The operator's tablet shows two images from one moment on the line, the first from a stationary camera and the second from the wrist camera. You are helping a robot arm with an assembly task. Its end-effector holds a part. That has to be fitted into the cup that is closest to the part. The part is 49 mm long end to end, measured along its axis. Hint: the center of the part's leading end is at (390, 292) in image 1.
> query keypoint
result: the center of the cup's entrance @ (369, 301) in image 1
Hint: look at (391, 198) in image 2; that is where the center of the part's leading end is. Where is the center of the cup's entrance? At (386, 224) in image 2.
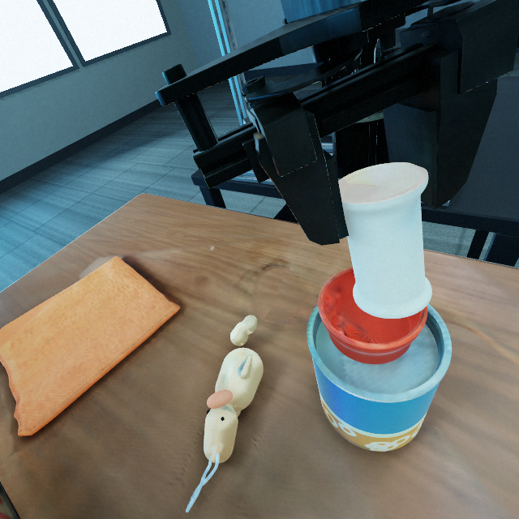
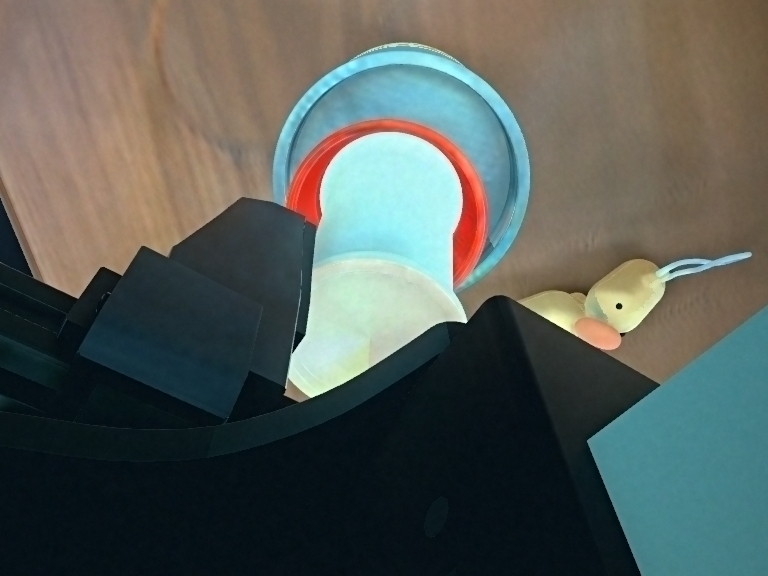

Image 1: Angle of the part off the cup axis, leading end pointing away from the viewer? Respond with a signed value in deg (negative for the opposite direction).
-7
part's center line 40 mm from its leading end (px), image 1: (379, 205)
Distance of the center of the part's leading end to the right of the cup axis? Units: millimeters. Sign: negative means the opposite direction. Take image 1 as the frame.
+8.2
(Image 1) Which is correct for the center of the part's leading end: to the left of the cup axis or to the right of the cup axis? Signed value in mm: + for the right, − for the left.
+8.2
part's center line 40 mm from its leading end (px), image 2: (374, 309)
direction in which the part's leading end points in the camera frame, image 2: [0.07, -0.55, 0.83]
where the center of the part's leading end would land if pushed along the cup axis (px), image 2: (392, 182)
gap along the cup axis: 14.7 mm
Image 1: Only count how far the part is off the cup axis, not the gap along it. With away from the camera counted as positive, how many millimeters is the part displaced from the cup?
-5.6 mm
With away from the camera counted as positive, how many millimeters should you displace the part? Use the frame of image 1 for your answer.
5.6 mm
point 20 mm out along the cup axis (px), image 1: (370, 272)
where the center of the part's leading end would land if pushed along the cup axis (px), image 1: (388, 313)
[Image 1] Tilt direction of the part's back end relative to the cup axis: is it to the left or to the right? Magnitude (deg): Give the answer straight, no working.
left, 9°
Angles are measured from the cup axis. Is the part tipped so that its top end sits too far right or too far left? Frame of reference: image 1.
left
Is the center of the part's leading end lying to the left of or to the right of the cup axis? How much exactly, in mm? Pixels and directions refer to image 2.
right, 1.5 mm
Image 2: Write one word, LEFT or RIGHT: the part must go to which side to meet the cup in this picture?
LEFT
